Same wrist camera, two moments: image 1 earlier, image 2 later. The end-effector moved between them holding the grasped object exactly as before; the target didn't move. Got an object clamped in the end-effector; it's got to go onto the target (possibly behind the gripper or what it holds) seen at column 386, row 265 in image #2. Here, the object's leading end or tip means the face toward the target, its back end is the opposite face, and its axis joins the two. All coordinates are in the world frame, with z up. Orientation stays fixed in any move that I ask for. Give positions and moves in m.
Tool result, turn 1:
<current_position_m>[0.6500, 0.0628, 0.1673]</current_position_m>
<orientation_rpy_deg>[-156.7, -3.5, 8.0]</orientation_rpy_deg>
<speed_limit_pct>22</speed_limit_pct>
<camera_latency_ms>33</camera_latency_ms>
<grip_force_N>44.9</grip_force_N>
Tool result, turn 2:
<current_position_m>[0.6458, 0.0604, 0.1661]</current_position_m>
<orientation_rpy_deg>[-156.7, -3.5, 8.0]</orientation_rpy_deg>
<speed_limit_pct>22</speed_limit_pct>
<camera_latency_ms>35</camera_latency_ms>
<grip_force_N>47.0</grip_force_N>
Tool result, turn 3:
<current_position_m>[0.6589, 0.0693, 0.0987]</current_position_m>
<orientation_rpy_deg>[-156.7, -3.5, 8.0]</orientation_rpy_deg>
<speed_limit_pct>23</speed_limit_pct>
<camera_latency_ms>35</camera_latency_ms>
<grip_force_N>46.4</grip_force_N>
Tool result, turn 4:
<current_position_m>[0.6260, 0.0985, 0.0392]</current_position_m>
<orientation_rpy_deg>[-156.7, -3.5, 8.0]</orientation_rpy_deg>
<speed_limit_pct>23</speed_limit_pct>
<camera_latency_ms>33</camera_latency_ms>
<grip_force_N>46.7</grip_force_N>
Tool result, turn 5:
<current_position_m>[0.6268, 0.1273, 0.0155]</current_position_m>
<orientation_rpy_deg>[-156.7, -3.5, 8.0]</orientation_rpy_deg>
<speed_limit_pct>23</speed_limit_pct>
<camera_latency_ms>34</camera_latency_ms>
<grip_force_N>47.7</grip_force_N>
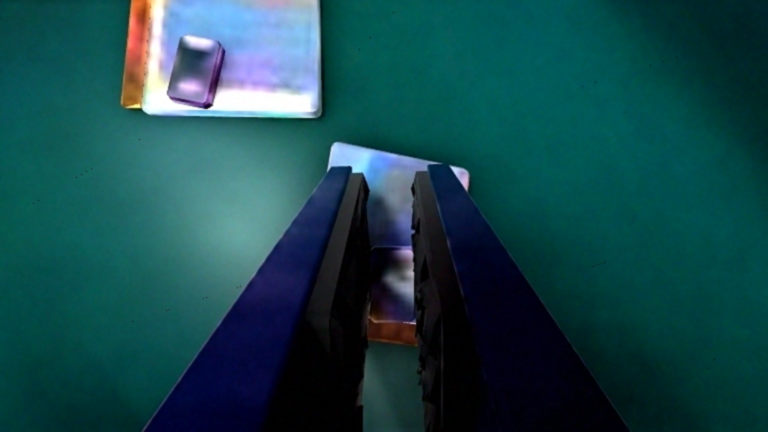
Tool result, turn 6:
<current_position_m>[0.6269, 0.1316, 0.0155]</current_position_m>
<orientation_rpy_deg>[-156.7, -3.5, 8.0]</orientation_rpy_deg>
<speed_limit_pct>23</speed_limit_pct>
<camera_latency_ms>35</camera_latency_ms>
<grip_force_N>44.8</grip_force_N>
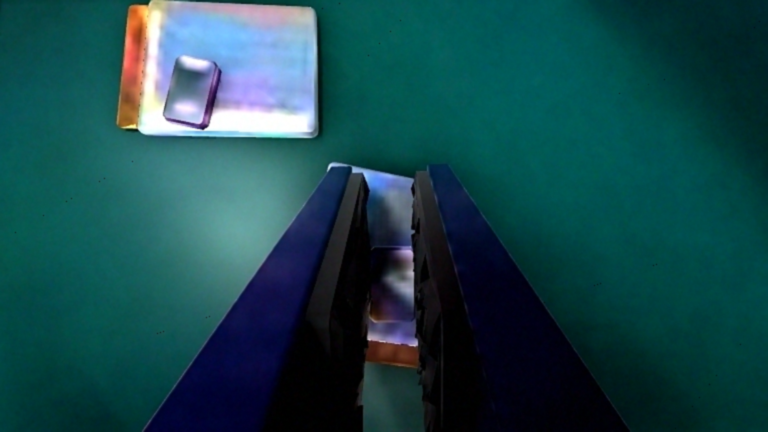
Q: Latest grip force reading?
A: 44.8 N
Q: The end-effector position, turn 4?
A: [0.6260, 0.0985, 0.0392]
